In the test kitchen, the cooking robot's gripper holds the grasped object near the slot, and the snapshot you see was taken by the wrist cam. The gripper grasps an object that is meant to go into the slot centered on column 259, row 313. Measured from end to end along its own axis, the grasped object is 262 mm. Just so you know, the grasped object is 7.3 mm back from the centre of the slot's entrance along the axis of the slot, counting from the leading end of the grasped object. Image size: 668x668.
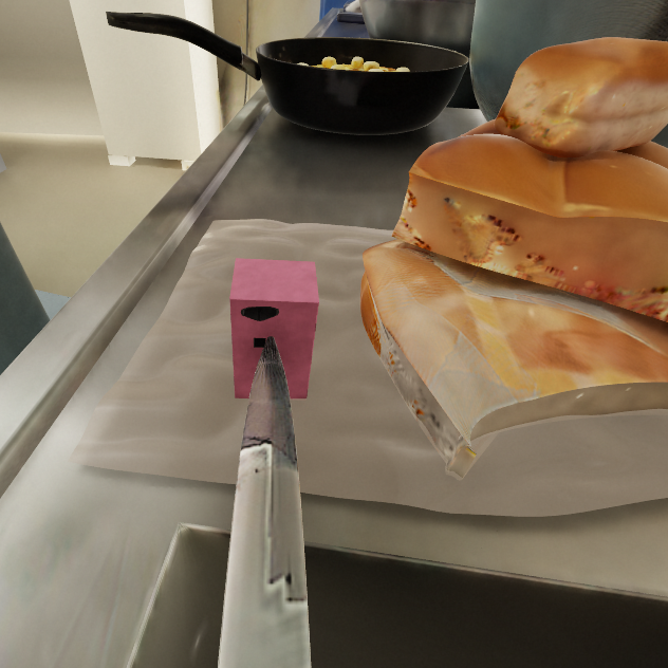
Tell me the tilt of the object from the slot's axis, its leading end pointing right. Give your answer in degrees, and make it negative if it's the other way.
0
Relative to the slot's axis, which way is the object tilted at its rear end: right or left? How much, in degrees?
0 degrees
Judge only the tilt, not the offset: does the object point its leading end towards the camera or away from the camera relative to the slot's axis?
away
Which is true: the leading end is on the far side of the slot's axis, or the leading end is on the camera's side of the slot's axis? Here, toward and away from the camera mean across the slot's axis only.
far side
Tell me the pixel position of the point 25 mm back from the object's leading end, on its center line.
[270, 375]
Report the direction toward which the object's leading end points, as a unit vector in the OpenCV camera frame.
[-0.02, -0.65, 0.76]
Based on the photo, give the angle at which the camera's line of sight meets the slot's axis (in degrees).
36
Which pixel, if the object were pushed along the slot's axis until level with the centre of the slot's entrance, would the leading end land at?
[271, 327]
